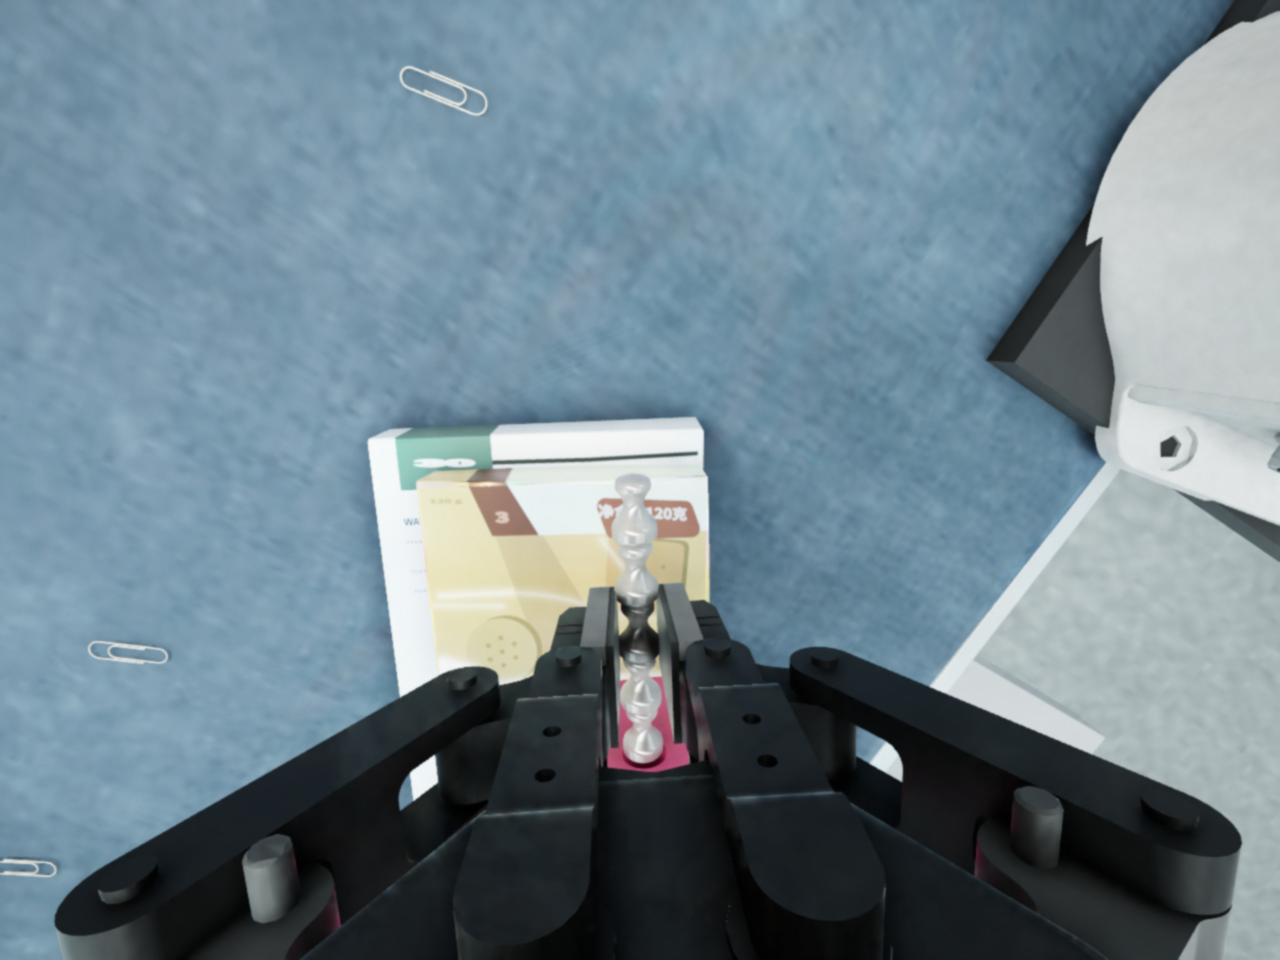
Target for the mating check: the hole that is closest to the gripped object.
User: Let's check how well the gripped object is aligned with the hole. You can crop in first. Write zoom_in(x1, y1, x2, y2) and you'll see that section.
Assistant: zoom_in(550, 600, 760, 810)
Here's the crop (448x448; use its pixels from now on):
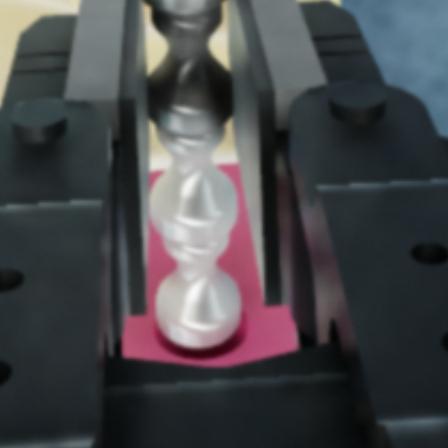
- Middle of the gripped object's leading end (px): (199, 319)
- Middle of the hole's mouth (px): (201, 326)
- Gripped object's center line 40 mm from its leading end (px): (188, 53)
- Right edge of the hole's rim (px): (249, 324)
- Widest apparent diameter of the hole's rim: 96 px
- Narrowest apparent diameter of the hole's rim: 64 px
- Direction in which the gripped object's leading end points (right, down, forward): [0.03, 0.94, 0.34]
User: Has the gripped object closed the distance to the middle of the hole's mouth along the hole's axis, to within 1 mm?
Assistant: Yes
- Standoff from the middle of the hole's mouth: 1 mm
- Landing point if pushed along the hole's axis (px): (199, 325)
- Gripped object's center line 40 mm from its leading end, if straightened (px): (188, 35)
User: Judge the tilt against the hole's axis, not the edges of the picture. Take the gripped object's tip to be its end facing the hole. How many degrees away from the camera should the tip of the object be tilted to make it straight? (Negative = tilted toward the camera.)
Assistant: -6°
